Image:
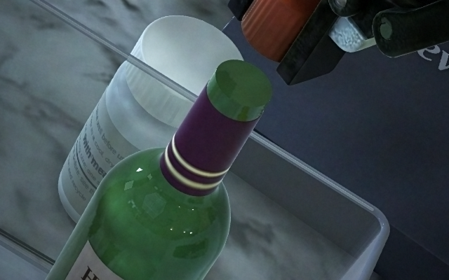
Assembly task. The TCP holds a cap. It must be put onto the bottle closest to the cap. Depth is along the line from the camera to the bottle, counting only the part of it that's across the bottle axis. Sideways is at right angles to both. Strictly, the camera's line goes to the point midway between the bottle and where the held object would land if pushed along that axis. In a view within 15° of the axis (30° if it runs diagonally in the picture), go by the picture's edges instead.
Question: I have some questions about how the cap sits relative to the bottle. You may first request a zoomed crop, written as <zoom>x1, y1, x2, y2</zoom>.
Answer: <zoom>180, 0, 350, 170</zoom>
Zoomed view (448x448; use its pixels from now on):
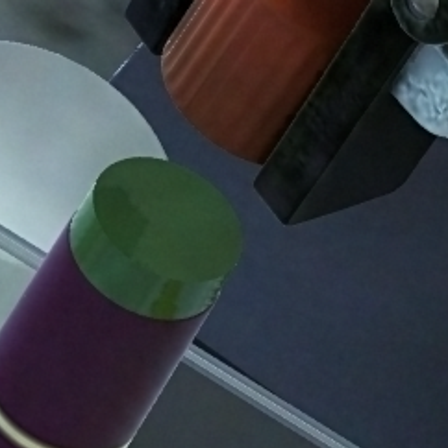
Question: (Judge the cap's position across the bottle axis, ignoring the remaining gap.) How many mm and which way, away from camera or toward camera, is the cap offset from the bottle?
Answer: 2.0 mm away from the camera.
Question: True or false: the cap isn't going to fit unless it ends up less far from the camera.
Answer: True
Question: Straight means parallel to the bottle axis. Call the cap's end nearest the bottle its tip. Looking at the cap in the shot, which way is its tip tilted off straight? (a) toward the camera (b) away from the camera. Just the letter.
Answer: a
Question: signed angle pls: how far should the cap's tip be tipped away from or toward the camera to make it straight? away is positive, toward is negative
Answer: +3°
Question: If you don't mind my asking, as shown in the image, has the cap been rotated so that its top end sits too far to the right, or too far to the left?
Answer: Its top end sits 2° too far to the right.
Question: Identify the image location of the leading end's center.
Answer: (247, 96)
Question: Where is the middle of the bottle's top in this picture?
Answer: (168, 218)
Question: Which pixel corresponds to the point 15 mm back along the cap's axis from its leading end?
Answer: (304, 14)
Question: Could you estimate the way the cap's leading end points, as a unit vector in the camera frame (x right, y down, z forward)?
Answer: [-0.43, 0.62, 0.66]
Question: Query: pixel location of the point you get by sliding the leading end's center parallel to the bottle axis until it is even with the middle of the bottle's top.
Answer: (176, 211)
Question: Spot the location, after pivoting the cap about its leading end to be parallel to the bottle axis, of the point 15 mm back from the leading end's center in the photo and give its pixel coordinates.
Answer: (298, 14)
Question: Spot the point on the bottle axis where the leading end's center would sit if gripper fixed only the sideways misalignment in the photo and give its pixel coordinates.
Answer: (240, 103)
